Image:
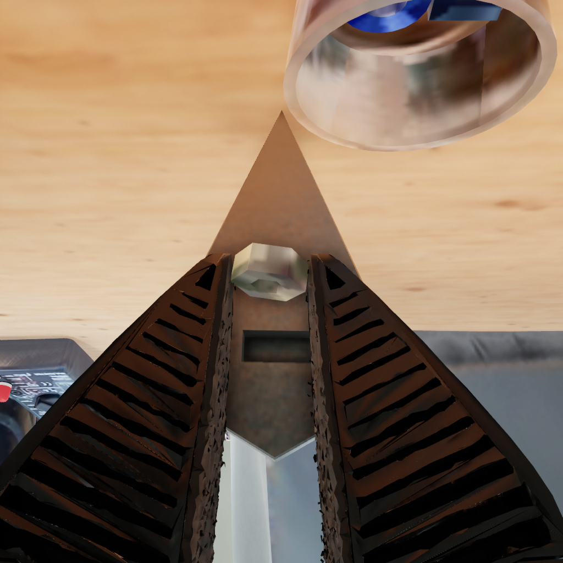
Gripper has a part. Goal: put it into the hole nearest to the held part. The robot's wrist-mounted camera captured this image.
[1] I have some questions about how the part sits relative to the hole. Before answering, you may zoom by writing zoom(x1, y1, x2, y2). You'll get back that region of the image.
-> zoom(220, 230, 390, 400)
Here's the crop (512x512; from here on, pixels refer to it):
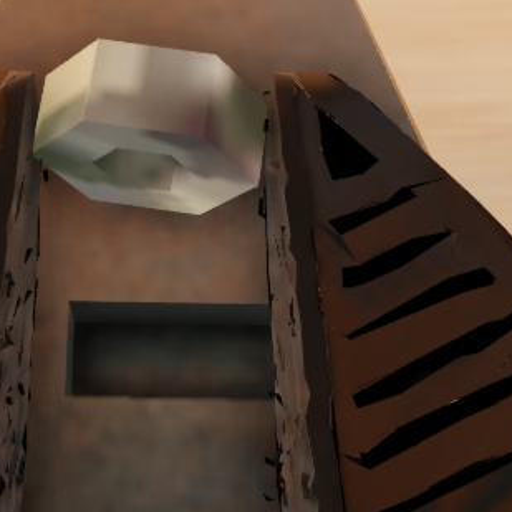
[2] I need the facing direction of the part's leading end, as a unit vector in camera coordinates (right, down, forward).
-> [-0.01, 0.40, 0.92]
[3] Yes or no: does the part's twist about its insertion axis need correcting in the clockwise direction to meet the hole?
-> No
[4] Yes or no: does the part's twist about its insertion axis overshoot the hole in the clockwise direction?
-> Yes
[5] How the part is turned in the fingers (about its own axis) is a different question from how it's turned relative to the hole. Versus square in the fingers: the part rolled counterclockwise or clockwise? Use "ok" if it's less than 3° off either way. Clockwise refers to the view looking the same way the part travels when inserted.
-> Clockwise
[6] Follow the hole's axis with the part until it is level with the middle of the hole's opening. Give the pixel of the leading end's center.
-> (158, 267)
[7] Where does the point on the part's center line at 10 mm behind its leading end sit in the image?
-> (150, 97)
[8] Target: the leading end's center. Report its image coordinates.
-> (151, 168)
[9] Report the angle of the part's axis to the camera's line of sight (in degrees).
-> 23
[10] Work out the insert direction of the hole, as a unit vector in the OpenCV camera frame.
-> [0.00, 0.31, 0.95]
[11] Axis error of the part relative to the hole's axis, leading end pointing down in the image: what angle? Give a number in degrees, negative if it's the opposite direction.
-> 6
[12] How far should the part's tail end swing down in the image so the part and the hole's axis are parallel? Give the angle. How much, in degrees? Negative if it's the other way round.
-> 6
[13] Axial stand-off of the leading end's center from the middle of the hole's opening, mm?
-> Can't tell exactly from nearly end-on: probably 15 to 29 mm. A look from the side would settle it.
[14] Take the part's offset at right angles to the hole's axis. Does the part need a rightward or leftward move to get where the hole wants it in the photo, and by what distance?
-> Rightward, 1.0 mm
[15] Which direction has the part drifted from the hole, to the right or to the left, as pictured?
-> It has drifted to the left.
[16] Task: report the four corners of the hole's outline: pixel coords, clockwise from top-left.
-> (68, 300), (277, 304), (277, 399), (64, 396)
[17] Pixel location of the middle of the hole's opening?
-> (171, 349)
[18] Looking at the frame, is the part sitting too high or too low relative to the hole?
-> Too high
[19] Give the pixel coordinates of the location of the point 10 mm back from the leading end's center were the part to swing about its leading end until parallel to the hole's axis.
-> (147, 113)
